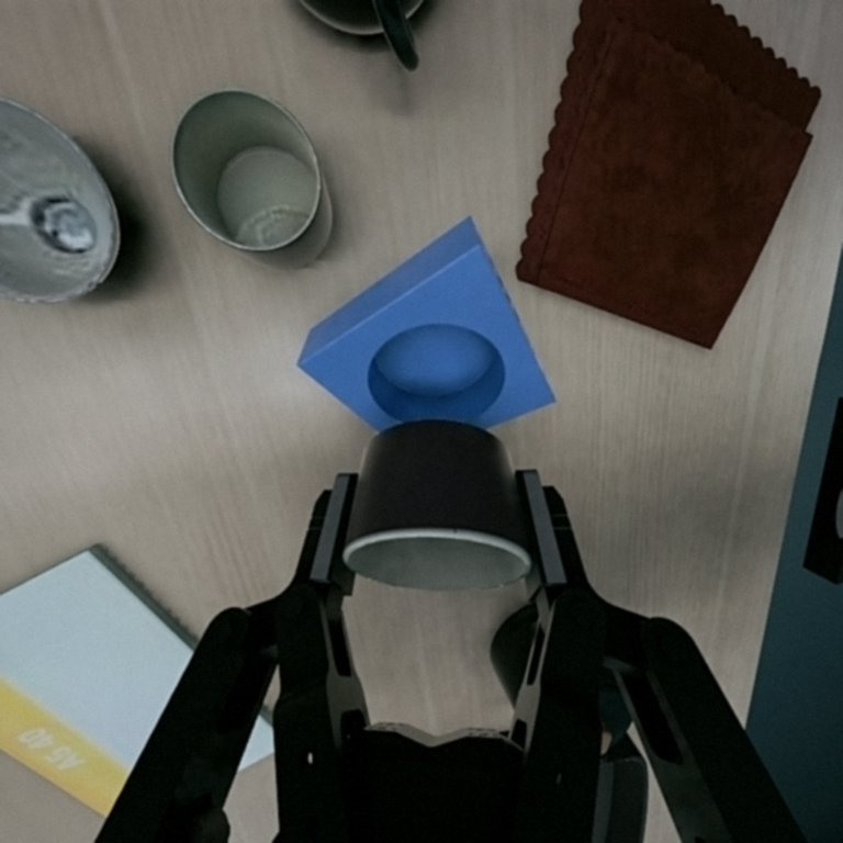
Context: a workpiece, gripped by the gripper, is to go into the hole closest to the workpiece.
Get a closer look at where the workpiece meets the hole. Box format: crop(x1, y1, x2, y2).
crop(160, 240, 560, 640)
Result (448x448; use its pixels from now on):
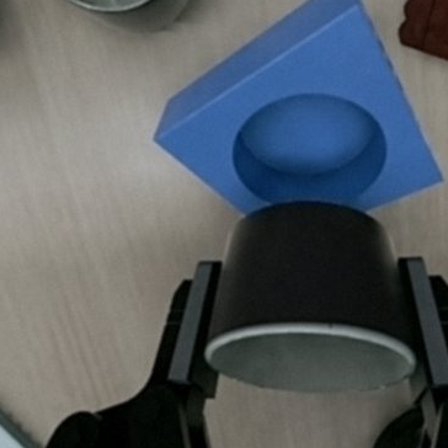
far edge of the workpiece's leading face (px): [311, 284]
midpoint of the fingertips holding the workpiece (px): [309, 277]
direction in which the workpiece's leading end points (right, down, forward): [0.05, -0.76, 0.65]
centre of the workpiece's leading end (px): [309, 247]
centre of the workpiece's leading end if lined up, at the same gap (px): [313, 232]
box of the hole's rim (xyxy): [232, 93, 386, 210]
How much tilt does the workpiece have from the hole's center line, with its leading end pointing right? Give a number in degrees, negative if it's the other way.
3
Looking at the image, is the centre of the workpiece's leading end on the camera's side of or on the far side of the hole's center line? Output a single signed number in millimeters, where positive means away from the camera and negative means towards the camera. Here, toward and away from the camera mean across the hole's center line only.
9
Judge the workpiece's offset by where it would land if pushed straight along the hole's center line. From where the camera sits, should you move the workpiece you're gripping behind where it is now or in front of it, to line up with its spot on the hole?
In front
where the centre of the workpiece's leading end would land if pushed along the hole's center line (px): [305, 177]
